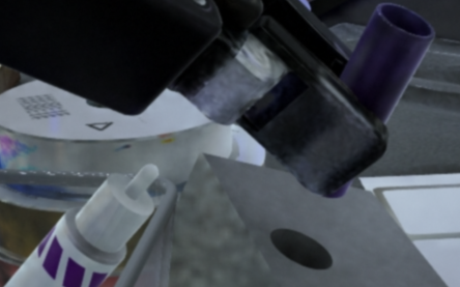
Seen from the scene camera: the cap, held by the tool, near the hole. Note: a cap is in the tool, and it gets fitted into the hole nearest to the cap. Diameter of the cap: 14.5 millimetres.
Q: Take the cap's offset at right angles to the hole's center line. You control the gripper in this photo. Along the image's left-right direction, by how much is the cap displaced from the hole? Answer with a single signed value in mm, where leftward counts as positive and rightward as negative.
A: +4.0 mm
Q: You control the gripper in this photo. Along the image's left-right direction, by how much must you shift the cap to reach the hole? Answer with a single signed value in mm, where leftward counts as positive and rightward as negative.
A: -4.0 mm
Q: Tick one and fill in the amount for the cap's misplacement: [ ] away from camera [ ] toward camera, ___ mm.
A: Away from camera, 1.2 mm
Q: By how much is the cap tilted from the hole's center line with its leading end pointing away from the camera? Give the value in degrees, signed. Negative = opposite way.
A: 10
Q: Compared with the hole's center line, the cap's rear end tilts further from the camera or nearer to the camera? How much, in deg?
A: 10° nearer
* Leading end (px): (319, 179)
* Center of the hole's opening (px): (301, 248)
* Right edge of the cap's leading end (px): (345, 193)
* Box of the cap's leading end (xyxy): [292, 159, 346, 198]
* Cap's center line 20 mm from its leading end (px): (355, 113)
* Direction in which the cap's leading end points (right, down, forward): [-0.37, 0.73, 0.57]
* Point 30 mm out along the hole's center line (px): (355, 146)
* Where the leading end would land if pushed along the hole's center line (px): (288, 239)
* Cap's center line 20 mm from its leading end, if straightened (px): (356, 107)
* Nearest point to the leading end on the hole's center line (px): (333, 188)
